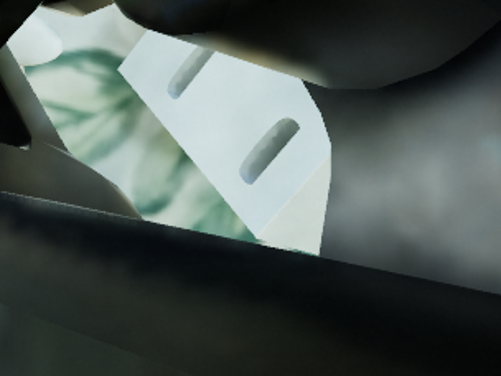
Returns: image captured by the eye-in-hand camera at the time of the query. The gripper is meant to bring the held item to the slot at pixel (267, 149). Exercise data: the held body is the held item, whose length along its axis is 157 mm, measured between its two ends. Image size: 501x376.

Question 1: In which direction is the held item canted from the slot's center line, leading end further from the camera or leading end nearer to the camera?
nearer

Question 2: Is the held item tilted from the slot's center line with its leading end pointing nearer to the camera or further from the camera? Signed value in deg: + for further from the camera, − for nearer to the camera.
-15
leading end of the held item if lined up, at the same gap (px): (89, 81)

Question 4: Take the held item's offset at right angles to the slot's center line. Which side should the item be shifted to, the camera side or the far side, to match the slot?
The camera side, 8.6 mm.

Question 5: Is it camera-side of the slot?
No.
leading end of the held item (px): (61, 50)
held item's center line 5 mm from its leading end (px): (35, 41)
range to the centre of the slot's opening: 16.8 cm
